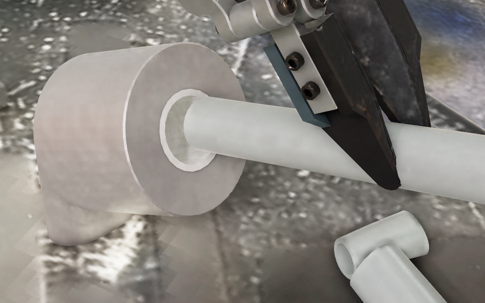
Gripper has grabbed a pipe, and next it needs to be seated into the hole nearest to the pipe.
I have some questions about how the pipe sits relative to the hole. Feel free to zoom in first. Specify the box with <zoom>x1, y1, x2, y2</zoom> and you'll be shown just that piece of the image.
<zoom>170, 20, 400, 250</zoom>
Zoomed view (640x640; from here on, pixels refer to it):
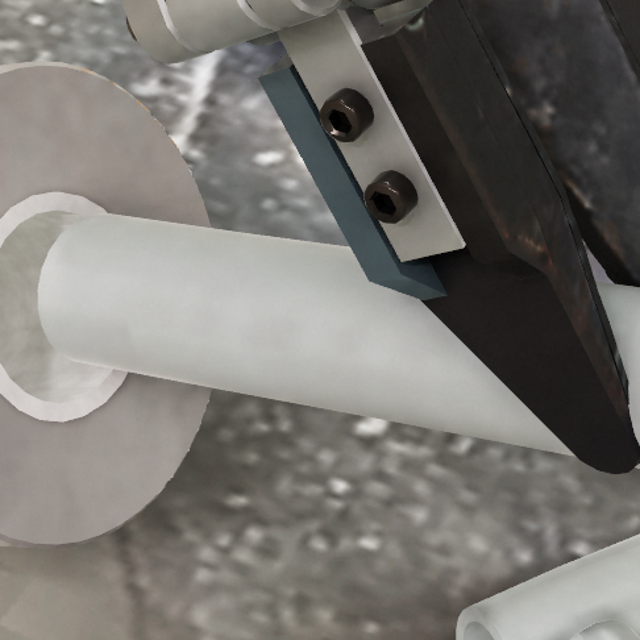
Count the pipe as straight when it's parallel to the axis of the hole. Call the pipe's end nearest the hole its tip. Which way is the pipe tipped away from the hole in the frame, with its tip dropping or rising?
rising
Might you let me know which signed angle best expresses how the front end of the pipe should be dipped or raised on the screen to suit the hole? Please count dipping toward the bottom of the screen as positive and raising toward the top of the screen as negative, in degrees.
+8°
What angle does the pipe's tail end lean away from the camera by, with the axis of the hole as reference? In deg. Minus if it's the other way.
5
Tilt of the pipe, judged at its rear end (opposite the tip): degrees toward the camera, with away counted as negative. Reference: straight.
-5°
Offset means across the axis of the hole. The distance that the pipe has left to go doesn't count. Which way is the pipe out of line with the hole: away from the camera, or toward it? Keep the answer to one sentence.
It is out of line away from the camera.
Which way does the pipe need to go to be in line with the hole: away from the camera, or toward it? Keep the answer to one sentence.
It needs to go toward the camera.
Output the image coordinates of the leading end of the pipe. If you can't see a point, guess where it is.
(90, 286)
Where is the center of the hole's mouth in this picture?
(60, 305)
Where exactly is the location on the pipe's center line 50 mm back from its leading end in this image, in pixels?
(402, 336)
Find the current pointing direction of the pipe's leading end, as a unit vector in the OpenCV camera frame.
[-0.79, -0.14, 0.60]
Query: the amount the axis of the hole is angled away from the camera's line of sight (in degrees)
44 degrees
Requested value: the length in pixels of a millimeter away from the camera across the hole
5.4
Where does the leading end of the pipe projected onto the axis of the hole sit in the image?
(81, 304)
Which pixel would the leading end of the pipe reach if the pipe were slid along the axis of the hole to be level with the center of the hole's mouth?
(70, 287)
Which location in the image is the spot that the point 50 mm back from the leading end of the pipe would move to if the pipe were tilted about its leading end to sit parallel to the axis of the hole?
(381, 277)
